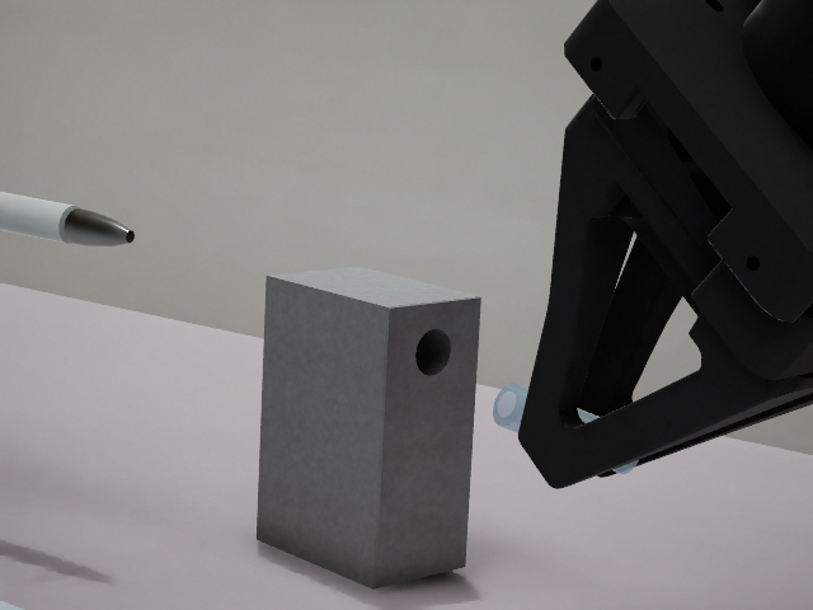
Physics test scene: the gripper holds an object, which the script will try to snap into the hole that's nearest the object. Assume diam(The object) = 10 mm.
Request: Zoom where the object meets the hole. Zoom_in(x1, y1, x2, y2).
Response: zoom_in(380, 300, 580, 500)
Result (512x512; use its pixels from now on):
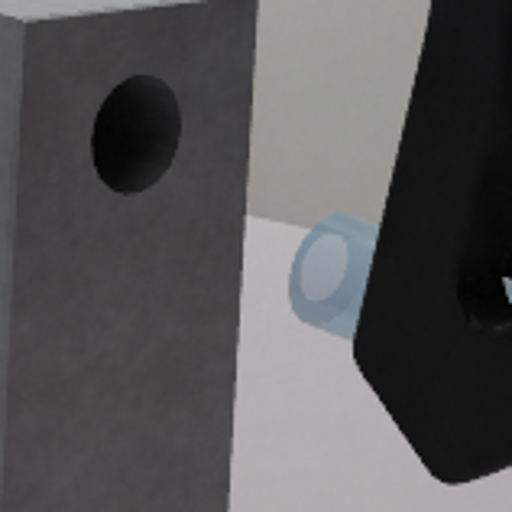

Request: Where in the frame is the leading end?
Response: (323, 267)

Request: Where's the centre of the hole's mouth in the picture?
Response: (136, 134)

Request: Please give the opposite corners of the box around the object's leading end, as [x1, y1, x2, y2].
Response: [284, 211, 363, 323]

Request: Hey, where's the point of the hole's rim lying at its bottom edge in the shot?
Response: (119, 193)

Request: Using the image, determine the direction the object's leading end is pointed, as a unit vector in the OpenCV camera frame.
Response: [-0.71, -0.26, 0.66]

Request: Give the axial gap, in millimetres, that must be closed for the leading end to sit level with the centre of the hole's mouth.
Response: 23.9 mm

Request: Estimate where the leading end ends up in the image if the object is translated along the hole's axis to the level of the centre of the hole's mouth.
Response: (132, 209)

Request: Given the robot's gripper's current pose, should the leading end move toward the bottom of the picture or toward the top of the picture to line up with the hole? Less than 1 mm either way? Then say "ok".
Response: Up

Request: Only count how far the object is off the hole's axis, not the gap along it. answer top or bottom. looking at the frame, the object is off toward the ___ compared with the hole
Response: bottom

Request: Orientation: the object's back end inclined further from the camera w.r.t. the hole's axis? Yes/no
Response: Yes

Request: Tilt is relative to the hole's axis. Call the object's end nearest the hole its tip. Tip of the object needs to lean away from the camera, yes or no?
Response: Yes

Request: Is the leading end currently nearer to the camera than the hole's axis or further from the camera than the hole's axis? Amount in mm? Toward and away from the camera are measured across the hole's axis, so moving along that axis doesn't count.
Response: 2.0 mm further

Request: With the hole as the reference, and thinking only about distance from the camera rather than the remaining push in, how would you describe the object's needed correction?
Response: Closer to the camera
